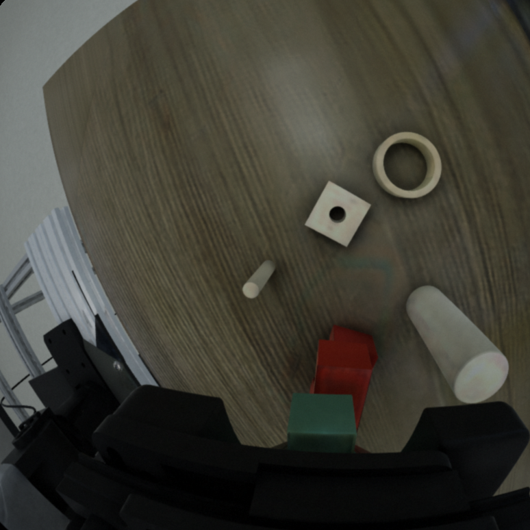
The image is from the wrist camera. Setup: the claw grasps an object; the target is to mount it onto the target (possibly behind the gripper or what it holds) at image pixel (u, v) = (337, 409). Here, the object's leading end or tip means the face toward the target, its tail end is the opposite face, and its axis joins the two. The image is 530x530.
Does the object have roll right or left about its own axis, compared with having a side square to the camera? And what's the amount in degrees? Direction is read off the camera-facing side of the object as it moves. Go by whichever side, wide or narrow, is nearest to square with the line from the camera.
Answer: Right, 1 deg

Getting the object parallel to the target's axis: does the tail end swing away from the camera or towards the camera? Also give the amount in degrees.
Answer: Away, 1 deg

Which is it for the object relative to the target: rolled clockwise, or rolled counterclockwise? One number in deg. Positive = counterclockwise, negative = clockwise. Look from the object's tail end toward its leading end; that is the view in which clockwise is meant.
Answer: 4

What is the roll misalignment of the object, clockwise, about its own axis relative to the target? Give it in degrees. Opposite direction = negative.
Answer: -4

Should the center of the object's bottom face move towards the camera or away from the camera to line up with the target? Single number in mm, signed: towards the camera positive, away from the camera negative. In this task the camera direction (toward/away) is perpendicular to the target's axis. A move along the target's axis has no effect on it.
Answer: 7.6

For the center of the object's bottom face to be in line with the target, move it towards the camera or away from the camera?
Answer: Towards
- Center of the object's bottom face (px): [320, 434]
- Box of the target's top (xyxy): [307, 364, 373, 443]
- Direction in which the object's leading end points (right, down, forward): [0.01, -0.29, 0.96]

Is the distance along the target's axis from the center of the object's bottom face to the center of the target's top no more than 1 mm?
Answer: No
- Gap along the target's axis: 12.7 mm
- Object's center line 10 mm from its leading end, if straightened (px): [320, 447]
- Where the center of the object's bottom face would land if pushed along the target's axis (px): [321, 418]
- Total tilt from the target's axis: 1 deg
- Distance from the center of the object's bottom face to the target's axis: 12.3 mm
